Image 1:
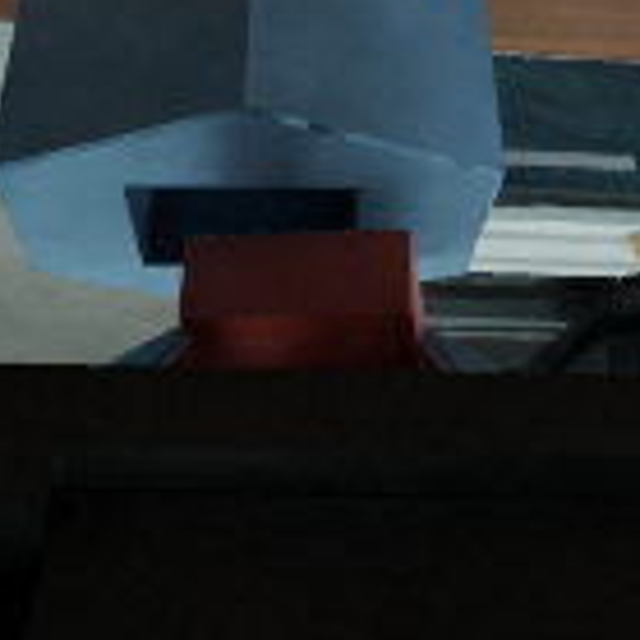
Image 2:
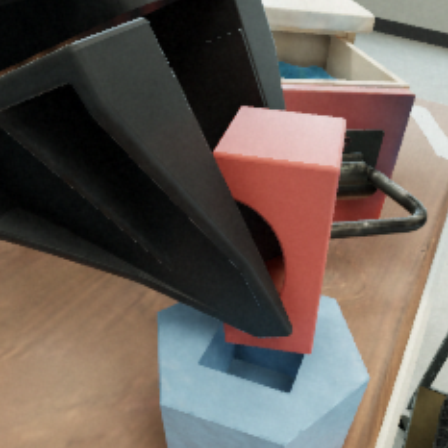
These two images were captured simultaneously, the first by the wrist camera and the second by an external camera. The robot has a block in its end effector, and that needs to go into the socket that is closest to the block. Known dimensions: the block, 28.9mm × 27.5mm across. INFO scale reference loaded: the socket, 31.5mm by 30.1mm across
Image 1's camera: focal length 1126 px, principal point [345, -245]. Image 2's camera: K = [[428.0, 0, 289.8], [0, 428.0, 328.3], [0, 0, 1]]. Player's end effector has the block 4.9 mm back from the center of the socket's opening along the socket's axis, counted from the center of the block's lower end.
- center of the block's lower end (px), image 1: [310, 271]
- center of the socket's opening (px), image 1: [249, 229]
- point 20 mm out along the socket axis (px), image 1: [242, 393]
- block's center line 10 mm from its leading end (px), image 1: [308, 351]
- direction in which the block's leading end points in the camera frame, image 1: [0.01, -0.71, 0.71]
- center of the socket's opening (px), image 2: [260, 343]
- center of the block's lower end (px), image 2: [275, 317]
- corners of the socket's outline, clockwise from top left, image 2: [235, 300], [316, 324], [289, 393], [197, 364]
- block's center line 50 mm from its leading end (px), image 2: [282, 175]
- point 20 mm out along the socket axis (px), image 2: [264, 298]
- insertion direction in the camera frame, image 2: [-0.12, 0.69, 0.72]
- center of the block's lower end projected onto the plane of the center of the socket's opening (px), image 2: [273, 327]
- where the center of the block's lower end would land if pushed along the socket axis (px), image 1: [311, 234]

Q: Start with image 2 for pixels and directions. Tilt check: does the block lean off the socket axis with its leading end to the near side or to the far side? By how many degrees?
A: far side, 0.3°

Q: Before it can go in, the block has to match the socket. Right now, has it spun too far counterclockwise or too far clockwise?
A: counterclockwise

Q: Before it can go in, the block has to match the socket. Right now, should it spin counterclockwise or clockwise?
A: clockwise

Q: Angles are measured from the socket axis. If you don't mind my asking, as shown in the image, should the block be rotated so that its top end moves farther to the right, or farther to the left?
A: Its top end should move 3.0° farther to the right.

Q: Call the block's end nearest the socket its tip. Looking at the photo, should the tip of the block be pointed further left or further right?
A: It should be pointed further left.

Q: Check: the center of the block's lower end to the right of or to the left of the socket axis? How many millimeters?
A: right, 4 mm

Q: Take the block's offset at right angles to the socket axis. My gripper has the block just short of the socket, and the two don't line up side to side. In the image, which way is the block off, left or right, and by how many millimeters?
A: Right, 4 mm

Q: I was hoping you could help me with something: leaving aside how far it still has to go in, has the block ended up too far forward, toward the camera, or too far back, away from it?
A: back

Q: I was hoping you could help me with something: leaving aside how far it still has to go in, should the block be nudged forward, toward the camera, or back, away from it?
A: forward

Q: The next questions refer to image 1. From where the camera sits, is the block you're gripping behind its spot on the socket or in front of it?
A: Behind

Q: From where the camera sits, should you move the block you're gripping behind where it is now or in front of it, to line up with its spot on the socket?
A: In front
